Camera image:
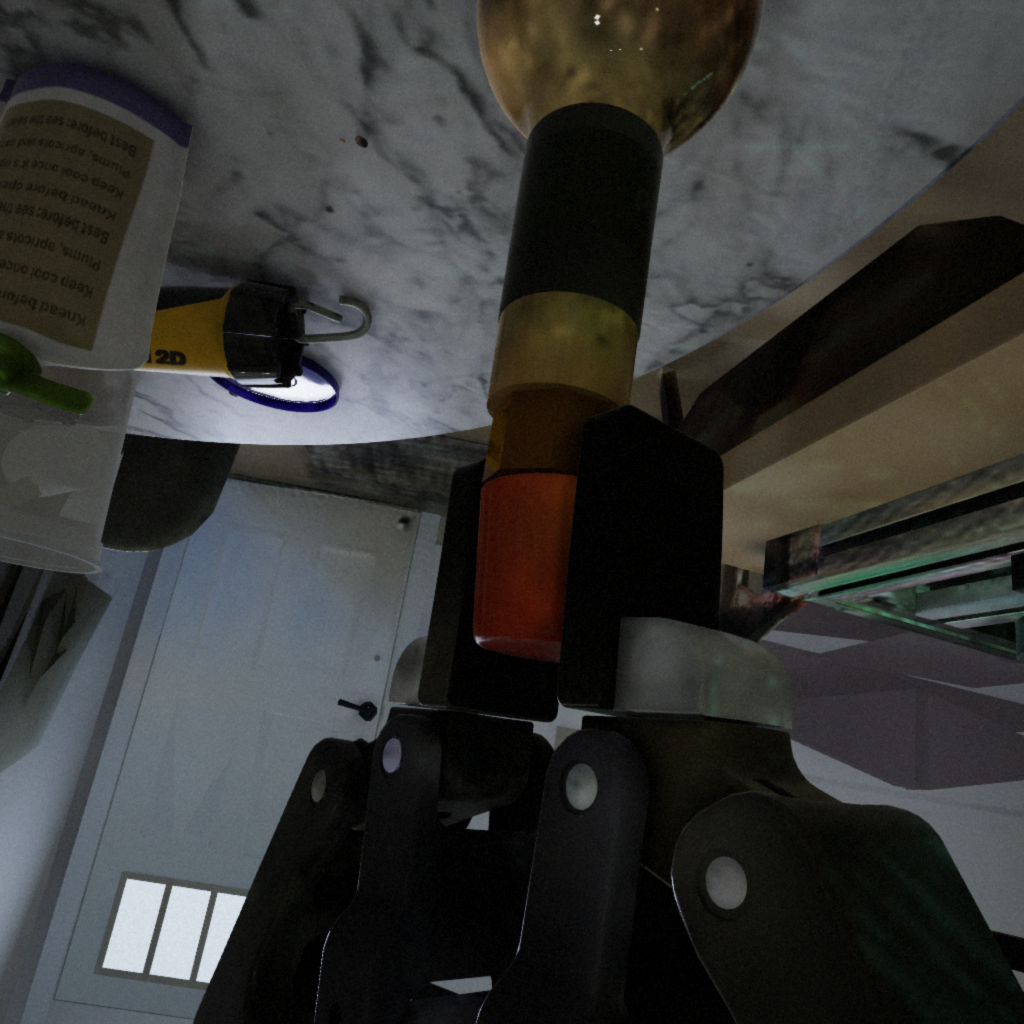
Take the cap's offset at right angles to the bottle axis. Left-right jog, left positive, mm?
2.1 mm
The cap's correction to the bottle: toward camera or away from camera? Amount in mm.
Toward camera, 0.9 mm.
